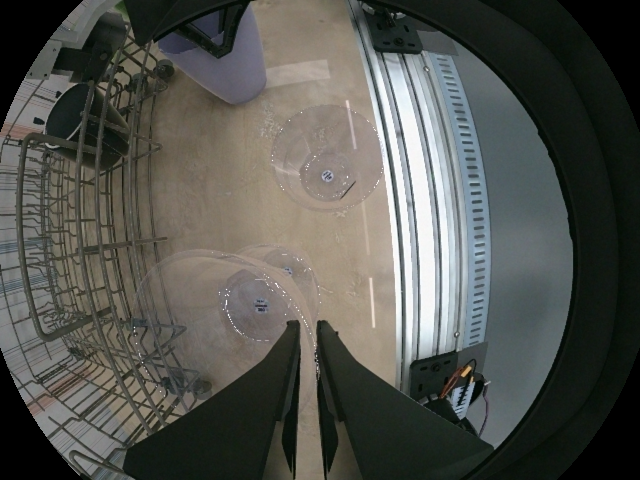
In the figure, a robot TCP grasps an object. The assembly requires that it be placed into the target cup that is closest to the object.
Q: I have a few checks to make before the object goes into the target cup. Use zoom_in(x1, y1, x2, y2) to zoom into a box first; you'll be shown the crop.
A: zoom_in(130, 200, 350, 420)
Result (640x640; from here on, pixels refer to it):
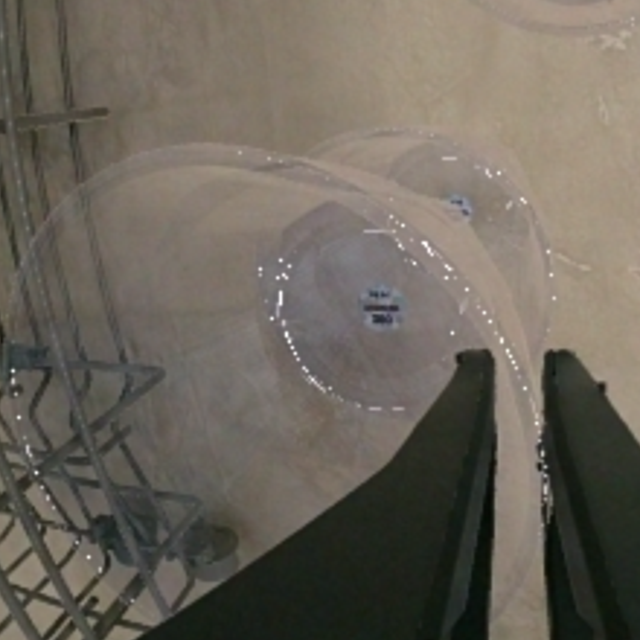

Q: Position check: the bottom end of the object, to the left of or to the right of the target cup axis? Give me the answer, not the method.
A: Left

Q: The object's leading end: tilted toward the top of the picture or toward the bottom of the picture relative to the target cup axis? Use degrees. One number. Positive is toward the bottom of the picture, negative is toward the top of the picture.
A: 7

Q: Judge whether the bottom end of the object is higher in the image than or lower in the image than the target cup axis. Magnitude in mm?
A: Lower, 3 mm

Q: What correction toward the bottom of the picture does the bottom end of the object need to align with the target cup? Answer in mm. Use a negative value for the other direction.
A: -3

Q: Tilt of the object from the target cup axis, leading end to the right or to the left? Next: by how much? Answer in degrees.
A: Left, 3°
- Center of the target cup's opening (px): (395, 285)
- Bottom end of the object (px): (384, 304)
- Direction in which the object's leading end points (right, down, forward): [-0.01, 0.03, 1.00]
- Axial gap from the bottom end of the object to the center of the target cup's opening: 6 mm
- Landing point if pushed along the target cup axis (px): (390, 296)
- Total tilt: 7°
